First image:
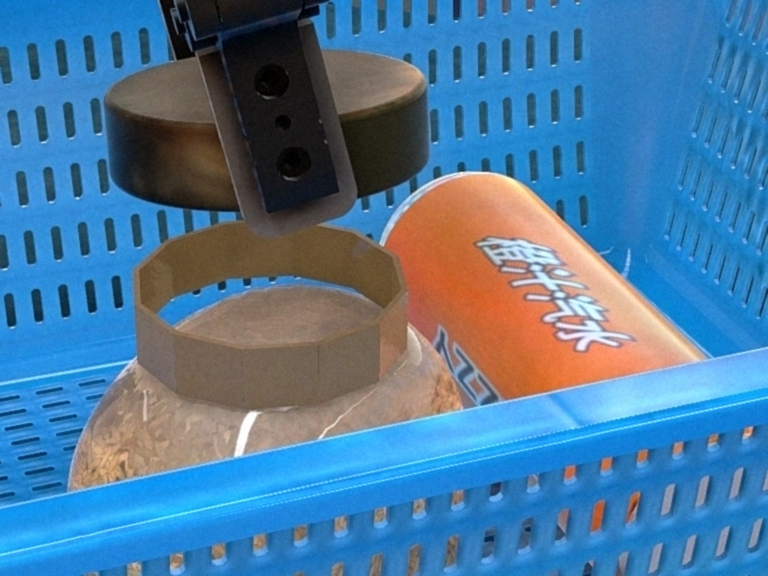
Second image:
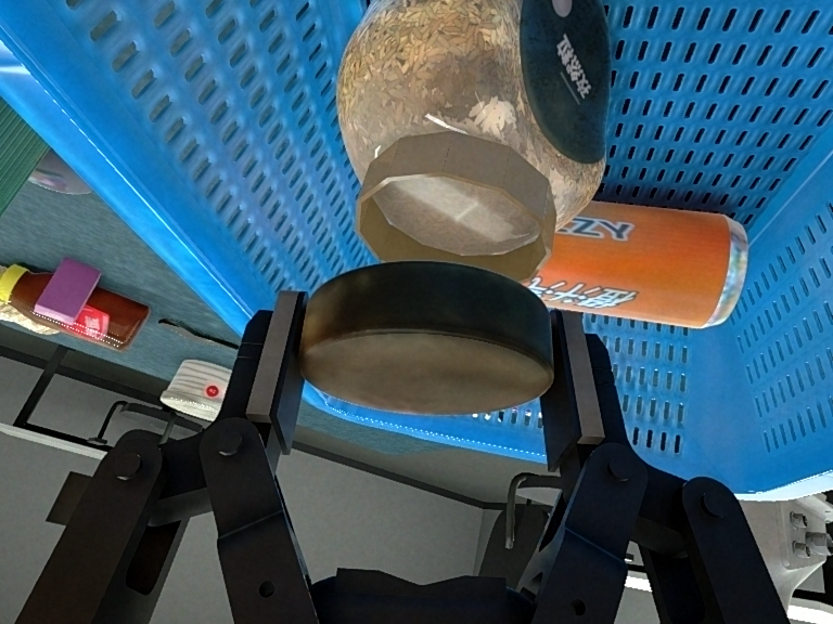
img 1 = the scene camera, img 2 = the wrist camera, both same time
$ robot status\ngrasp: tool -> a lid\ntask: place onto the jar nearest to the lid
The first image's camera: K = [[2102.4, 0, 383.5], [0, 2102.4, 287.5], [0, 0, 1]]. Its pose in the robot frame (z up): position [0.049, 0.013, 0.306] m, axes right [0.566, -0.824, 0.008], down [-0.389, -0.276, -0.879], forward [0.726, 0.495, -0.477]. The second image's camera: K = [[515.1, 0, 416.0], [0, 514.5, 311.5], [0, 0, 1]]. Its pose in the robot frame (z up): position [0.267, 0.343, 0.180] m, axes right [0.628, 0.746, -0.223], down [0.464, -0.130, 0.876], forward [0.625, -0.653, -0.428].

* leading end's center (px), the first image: (270,166)
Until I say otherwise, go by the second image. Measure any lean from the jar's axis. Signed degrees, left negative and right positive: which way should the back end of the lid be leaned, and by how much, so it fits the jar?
-10°
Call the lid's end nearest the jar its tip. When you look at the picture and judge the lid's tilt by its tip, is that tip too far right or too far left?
The tip is too far left.
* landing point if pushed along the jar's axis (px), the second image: (446,242)
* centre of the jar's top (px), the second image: (449,241)
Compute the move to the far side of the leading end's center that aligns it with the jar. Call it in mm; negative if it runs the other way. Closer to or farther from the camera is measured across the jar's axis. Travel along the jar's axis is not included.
-0.7
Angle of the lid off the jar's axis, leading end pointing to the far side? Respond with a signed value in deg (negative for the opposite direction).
1
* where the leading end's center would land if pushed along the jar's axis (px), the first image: (272,281)
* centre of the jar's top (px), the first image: (269,280)
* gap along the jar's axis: 26.8 mm
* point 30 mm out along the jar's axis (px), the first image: (266,151)
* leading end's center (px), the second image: (427,322)
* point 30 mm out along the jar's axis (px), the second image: (427,332)
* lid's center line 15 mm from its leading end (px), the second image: (424,373)
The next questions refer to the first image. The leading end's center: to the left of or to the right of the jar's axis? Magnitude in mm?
right, 0.8 mm
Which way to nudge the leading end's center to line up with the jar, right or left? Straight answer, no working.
left
